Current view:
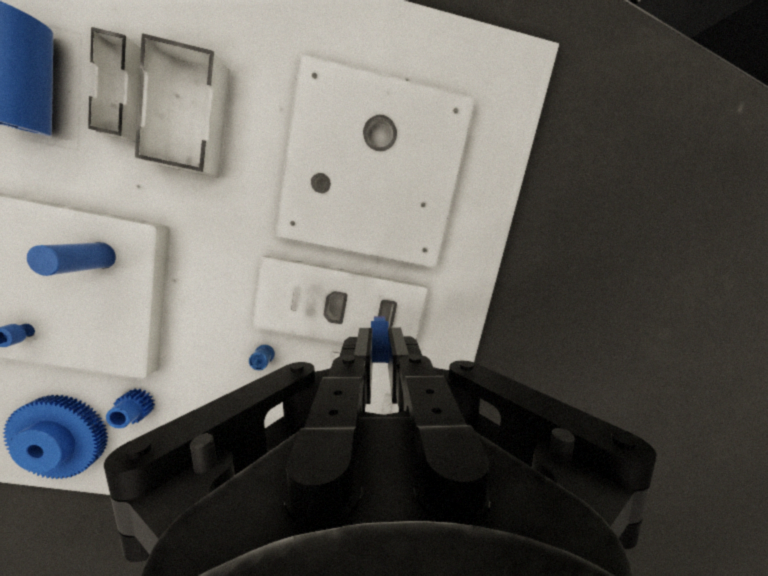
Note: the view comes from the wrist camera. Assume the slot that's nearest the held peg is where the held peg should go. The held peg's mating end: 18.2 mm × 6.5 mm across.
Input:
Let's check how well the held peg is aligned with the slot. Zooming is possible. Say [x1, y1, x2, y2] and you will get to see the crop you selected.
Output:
[320, 270, 420, 370]
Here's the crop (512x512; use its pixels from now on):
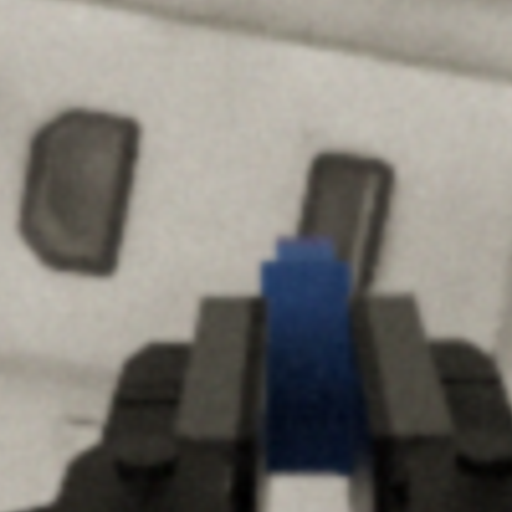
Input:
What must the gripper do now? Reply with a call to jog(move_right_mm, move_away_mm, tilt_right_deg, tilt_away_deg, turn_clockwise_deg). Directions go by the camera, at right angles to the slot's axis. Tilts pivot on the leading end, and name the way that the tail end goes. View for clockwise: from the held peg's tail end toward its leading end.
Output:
jog(5.9, 4.3, 3, -7, 11)
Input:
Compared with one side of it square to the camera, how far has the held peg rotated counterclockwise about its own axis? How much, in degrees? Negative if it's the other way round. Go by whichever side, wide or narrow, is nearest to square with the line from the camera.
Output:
-2
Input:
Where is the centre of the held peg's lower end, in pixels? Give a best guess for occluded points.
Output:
(304, 310)
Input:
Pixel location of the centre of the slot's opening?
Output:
(339, 237)
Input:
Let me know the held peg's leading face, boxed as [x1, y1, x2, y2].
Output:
[275, 236, 333, 381]
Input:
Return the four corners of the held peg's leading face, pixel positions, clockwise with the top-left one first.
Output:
(275, 236), (333, 236), (331, 381), (275, 381)
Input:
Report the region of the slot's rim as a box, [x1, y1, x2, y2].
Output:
[299, 166, 379, 307]
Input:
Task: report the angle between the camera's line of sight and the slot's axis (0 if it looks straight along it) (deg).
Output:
16
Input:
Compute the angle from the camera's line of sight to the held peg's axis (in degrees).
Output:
26
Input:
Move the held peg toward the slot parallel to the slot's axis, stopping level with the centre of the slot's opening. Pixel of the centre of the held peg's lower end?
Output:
(292, 216)
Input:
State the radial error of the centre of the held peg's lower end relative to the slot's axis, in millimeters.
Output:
7.3
